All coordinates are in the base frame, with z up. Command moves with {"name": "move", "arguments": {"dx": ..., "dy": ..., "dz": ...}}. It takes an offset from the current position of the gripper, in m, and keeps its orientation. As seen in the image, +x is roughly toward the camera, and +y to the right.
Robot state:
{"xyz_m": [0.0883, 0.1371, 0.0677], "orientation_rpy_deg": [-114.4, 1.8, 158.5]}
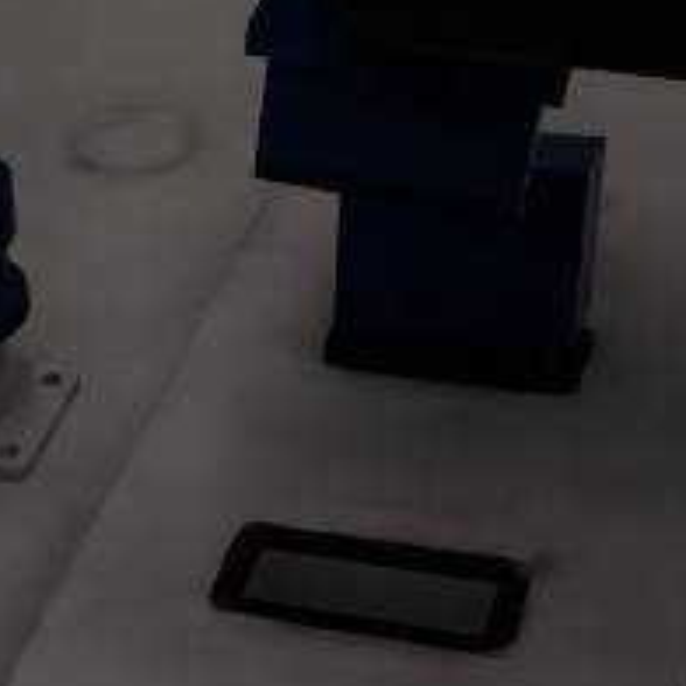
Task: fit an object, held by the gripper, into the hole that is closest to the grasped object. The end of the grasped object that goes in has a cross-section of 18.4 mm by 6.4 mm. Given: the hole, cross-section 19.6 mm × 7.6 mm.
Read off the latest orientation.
[-114.4, 1.8, 158.5]
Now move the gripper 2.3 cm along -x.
{"name": "move", "arguments": {"dx": -0.0230, "dy": 0.0000, "dz": 0.0000}}
